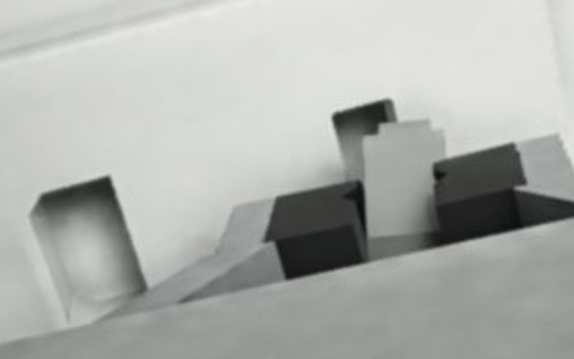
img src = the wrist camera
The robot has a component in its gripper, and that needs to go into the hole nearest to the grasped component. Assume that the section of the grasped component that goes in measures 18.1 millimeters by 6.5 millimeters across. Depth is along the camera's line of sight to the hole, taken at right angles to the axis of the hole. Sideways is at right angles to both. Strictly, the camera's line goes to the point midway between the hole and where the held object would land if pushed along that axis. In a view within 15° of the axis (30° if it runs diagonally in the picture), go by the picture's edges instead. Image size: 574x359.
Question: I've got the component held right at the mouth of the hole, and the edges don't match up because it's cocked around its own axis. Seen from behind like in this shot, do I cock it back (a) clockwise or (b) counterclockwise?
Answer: b
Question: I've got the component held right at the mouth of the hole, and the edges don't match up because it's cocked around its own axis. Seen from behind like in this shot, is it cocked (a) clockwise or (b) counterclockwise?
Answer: a
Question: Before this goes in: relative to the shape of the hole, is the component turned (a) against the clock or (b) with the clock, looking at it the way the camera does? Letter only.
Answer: b
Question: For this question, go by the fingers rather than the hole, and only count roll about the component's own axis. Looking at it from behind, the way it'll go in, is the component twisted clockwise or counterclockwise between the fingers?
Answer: clockwise
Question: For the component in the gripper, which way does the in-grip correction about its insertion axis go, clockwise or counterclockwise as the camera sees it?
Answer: counterclockwise
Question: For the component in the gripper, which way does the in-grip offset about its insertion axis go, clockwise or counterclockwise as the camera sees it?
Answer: clockwise
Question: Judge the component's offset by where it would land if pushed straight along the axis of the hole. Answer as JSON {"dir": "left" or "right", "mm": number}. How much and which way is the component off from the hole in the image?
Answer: {"dir": "right", "mm": 3.0}
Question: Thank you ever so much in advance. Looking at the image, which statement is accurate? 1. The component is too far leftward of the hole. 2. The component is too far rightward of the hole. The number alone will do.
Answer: 2
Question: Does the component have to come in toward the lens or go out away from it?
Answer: in
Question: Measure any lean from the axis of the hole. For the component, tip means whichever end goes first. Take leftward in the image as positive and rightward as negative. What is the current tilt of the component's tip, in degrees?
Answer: -9.9°
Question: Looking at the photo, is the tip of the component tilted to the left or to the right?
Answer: To the right.
